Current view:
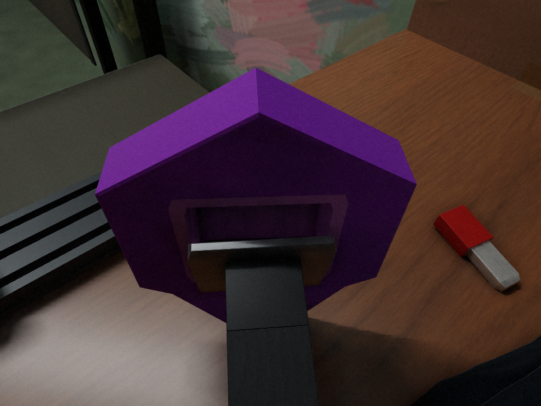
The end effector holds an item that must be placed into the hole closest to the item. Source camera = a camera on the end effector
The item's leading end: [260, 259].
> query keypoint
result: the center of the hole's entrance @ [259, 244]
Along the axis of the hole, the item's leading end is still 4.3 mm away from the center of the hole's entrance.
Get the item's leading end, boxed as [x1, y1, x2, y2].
[186, 231, 336, 281]
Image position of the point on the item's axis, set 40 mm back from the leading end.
[268, 372]
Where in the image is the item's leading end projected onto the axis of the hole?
[260, 253]
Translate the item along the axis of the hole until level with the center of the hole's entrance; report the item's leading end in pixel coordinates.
[260, 249]
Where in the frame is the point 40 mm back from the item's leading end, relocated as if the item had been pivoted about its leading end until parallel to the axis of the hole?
[265, 367]
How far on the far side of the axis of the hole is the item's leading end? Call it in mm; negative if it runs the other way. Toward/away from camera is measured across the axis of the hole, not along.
4
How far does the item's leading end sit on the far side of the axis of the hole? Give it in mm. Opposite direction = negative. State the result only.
4
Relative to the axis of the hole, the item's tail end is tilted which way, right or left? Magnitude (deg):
right, 1 degree
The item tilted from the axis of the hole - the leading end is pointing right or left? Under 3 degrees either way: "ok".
ok
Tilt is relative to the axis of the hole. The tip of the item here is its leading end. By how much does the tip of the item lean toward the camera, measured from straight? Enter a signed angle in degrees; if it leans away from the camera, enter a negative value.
11°
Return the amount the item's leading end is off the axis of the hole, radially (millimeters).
4 mm
